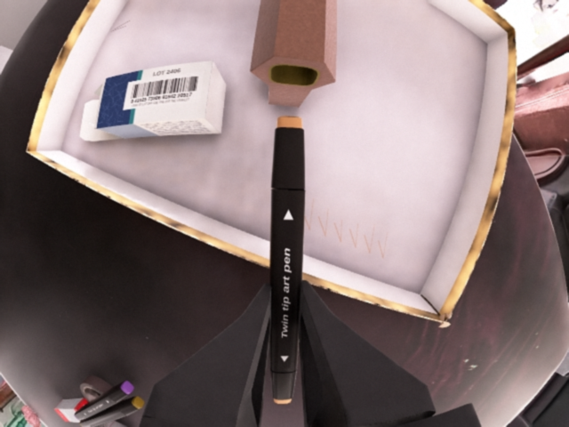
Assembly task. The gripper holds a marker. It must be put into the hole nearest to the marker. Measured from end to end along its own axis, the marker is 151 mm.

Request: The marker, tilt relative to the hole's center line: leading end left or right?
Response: Left
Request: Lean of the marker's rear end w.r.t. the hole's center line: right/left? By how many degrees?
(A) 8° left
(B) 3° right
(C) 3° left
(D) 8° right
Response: B
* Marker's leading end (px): [289, 118]
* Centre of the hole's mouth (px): [293, 76]
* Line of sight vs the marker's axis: 75°
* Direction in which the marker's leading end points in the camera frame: [0.02, -0.99, -0.13]
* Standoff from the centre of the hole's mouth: 20.4 mm
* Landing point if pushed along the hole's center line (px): [292, 76]
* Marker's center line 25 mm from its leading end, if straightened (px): [284, 176]
